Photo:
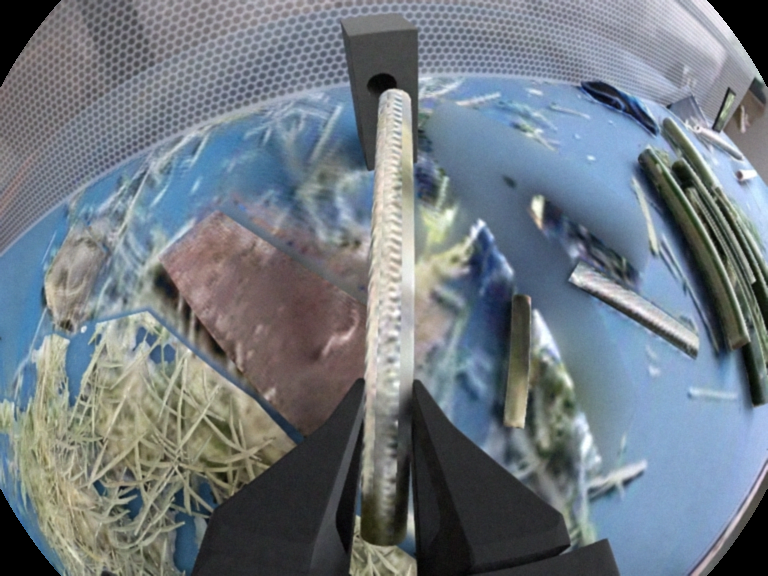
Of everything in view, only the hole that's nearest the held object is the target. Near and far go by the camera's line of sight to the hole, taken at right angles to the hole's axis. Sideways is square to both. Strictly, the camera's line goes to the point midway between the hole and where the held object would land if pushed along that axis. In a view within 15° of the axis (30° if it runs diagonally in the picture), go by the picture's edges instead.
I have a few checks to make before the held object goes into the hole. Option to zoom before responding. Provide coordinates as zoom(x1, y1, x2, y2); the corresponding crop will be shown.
zoom(330, 60, 480, 210)
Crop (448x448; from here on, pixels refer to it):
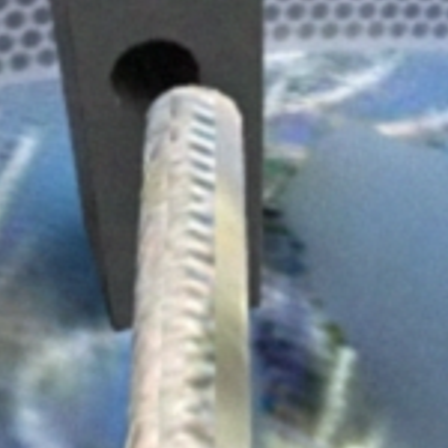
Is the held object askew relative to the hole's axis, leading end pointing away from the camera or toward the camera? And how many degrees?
Toward, 5°
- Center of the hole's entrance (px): (155, 79)
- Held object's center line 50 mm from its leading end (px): (190, 314)
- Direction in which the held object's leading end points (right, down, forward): [0.03, -0.96, 0.28]
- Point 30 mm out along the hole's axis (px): (187, 141)
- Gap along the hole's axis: 23.5 mm
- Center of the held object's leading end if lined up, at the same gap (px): (179, 126)
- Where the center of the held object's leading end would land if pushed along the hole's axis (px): (168, 74)
